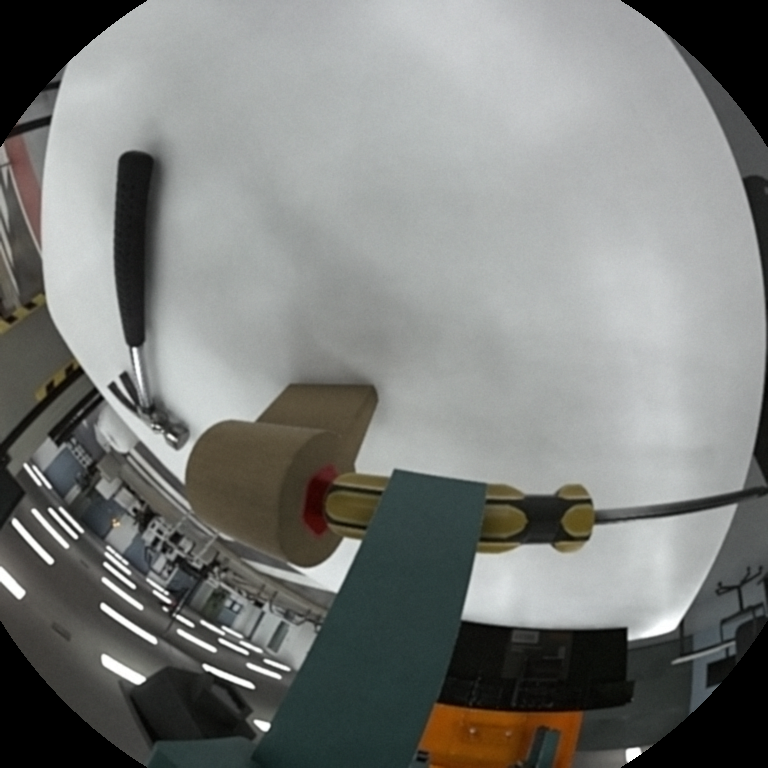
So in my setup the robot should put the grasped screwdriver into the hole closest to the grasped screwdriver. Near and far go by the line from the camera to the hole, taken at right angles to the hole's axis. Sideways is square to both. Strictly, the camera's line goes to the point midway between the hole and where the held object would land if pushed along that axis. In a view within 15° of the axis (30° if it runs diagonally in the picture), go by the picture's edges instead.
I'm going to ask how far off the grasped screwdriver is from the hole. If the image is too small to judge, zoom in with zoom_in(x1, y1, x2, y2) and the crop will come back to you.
zoom_in(240, 360, 590, 710)
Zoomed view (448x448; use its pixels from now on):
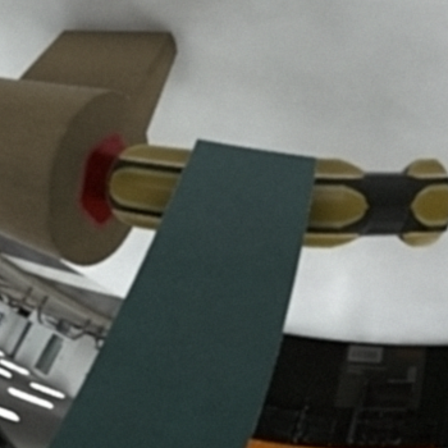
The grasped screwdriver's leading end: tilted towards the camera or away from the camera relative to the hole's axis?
Towards
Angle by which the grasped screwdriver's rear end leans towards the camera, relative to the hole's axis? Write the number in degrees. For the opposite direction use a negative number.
-8
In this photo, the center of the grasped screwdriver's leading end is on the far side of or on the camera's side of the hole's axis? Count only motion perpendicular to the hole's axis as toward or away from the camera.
Camera's side
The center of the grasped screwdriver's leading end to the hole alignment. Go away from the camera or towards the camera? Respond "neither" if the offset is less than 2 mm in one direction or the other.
Away
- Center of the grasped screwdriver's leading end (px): (111, 181)
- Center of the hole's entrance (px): (107, 181)
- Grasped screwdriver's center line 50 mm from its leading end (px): (320, 203)
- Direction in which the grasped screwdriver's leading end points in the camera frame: [-0.97, -0.03, 0.25]
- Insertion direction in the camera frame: [-0.92, -0.01, 0.38]
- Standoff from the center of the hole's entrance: 5.6 mm
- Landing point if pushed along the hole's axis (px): (93, 176)
